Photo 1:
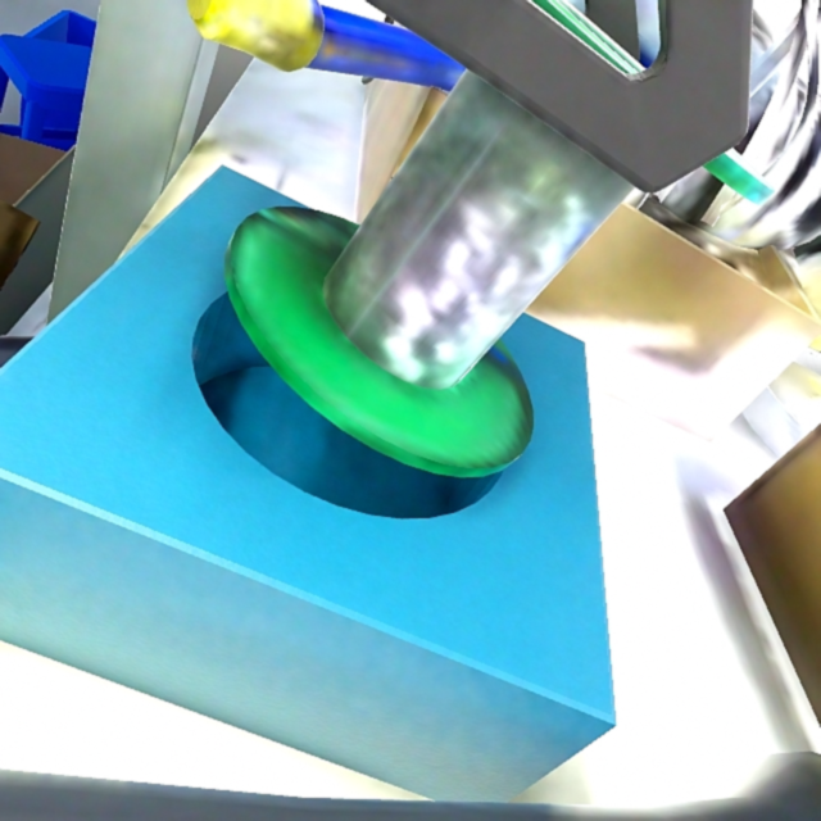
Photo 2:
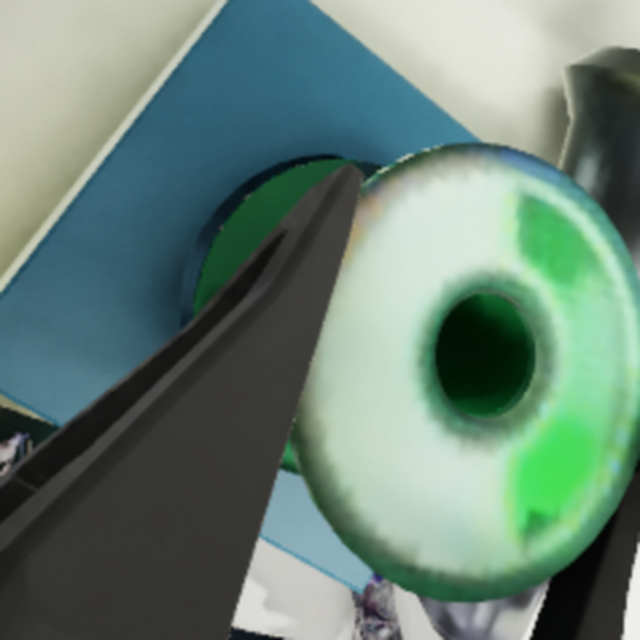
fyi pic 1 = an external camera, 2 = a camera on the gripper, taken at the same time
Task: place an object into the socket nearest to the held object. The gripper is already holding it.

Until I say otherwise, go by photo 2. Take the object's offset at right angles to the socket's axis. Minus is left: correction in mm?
-0.7 mm
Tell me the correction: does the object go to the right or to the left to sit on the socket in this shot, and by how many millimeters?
To the left, 0.7 millimeters
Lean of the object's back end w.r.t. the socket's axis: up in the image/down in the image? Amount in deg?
10 degrees up
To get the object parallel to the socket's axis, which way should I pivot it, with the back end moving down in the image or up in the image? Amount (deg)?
10 degrees down
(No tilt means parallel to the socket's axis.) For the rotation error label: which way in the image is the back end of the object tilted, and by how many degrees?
Right, 3°
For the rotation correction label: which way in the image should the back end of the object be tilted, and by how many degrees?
Left, 3°
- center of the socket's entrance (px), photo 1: (361, 382)
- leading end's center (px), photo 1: (389, 335)
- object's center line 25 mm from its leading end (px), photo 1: (454, 252)
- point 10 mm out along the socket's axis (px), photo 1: (377, 352)
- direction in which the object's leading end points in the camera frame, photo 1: [-0.56, 0.64, 0.52]
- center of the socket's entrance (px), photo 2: (321, 293)
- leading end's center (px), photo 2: (341, 309)
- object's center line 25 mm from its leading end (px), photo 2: (379, 320)
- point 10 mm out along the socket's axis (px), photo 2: (332, 303)
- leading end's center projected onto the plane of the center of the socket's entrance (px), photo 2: (324, 293)
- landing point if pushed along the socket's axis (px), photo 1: (363, 384)
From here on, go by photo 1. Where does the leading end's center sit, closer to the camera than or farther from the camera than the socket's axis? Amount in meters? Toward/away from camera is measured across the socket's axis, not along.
0.0004 m closer
